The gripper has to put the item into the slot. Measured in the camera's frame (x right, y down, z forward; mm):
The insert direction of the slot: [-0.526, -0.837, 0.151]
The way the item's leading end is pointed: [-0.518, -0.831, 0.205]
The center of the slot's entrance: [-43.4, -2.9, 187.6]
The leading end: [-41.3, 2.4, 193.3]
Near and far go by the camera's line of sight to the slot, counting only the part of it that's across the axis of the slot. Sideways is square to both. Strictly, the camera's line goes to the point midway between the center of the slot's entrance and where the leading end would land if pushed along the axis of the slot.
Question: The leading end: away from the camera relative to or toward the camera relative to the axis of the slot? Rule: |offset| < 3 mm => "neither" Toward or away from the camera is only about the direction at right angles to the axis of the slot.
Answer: Away
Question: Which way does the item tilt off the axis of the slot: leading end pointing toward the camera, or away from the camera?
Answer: Away
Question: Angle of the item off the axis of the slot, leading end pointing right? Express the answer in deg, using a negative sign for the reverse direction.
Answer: 0.8
